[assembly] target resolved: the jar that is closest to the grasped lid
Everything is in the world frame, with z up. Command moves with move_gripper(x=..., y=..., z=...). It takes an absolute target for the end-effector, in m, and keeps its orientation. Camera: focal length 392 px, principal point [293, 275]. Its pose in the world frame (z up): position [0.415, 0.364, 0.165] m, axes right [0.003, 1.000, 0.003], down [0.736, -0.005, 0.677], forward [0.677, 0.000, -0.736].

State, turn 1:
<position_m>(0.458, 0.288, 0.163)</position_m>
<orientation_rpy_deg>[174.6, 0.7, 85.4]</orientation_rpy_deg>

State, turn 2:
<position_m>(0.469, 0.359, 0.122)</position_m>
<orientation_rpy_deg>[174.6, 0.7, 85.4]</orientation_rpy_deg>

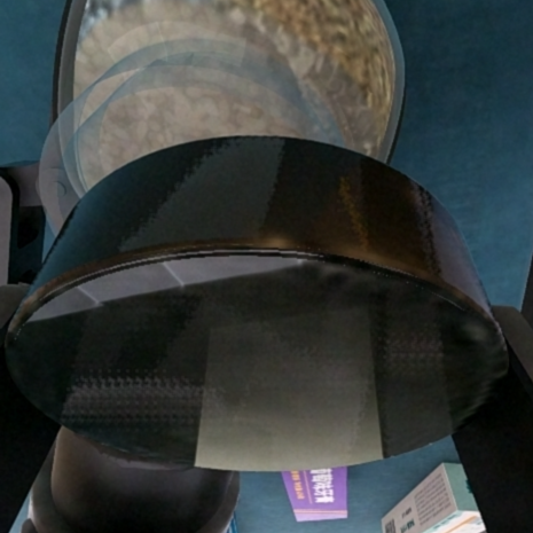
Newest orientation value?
[174.6, 0.7, 85.4]

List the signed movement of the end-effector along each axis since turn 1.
(0.011, 0.071, -0.041)
